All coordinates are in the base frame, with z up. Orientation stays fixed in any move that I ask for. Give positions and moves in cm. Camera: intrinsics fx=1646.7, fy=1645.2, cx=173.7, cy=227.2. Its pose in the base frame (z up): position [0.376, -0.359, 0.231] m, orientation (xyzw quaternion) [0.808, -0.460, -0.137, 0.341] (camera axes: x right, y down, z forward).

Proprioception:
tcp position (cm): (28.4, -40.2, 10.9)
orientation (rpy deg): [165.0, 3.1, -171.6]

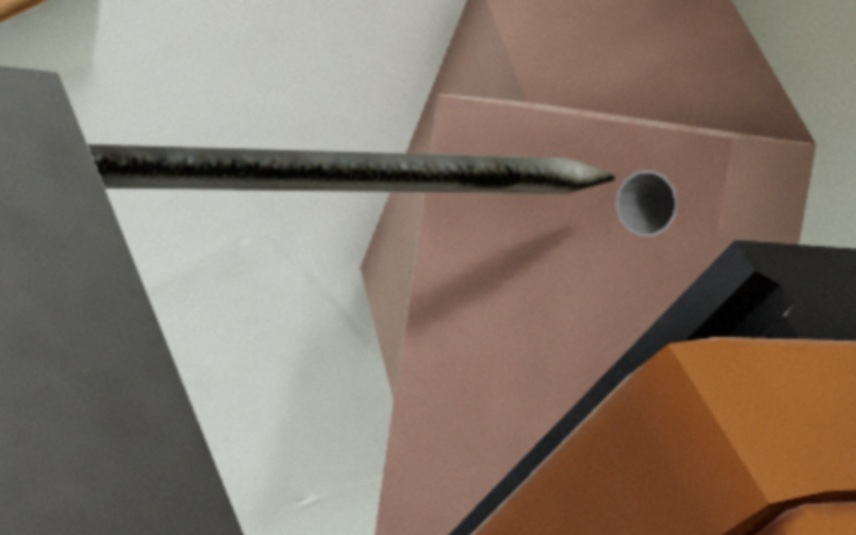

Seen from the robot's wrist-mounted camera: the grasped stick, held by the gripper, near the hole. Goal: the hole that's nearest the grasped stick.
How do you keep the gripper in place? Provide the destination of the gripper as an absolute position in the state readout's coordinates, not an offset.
(28.4, -40.2, 10.9)

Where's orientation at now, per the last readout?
[165.0, 3.1, -171.6]

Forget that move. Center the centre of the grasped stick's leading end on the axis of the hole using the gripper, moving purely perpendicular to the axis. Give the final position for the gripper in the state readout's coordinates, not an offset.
(28.2, -40.3, 11.1)
